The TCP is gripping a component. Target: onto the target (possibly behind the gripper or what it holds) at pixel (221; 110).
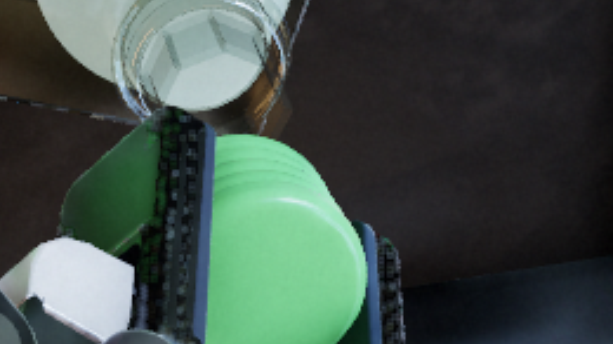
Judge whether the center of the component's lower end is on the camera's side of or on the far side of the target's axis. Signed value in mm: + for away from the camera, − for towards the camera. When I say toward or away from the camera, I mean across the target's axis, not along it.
0.7

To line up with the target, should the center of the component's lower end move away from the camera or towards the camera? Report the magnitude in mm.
Towards, 0.7 mm

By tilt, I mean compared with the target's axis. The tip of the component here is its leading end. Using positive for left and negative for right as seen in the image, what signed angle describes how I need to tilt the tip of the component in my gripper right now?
-4°

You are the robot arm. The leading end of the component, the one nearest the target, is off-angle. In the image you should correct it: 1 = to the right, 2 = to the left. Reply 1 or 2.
1

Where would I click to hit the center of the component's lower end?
[227, 225]

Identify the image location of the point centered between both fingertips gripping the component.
[229, 216]

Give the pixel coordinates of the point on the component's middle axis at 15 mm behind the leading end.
[257, 284]

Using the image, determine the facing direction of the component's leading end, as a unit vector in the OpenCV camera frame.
[-0.18, -0.38, 0.91]

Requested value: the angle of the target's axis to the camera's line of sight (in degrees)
25°

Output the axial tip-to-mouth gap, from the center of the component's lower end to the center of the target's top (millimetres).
30.7 mm

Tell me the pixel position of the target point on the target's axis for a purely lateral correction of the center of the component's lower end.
[259, 209]

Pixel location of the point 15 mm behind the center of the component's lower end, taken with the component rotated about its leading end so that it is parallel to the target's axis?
[247, 286]

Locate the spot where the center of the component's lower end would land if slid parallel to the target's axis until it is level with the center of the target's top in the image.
[194, 125]
